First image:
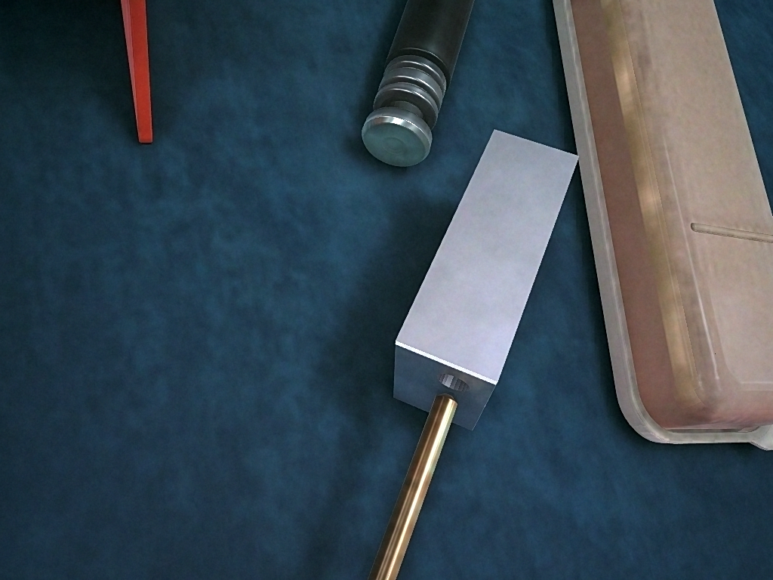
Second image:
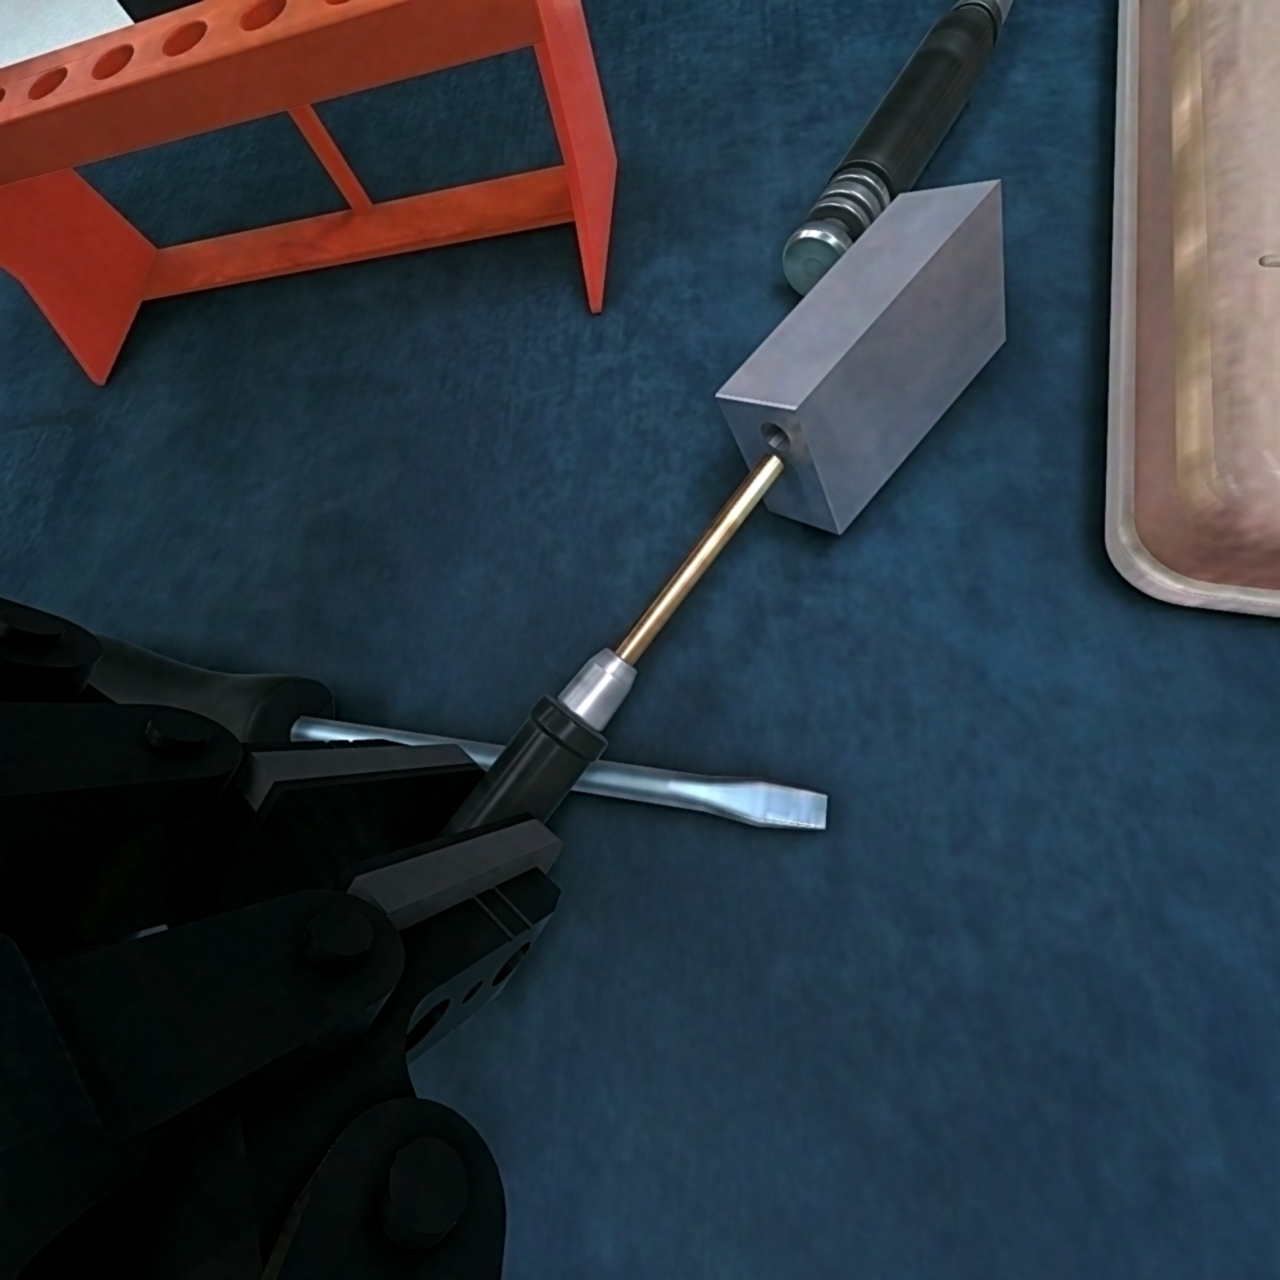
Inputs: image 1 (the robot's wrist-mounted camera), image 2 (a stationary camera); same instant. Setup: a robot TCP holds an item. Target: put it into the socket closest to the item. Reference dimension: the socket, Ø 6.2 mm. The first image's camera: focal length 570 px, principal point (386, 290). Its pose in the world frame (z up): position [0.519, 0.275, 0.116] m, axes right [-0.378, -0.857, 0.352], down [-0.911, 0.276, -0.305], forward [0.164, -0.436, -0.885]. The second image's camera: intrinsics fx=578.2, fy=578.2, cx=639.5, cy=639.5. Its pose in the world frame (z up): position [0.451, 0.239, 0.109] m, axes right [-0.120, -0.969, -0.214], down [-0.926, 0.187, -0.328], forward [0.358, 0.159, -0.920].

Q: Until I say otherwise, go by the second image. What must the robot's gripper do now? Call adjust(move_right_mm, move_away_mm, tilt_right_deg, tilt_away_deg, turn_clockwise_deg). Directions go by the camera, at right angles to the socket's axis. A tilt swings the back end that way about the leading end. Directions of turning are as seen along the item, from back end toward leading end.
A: adjust(-2.5, -2.4, -4, -1, 0)
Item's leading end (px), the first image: (448, 395)
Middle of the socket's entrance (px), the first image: (453, 382)
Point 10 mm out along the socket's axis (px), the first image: (432, 434)
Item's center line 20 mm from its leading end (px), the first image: (409, 503)
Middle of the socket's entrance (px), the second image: (775, 436)
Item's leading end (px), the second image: (776, 457)
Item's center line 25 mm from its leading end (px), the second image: (690, 569)
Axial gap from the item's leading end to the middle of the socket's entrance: 1 mm
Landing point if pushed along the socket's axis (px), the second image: (781, 452)
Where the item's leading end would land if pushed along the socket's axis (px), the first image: (450, 389)
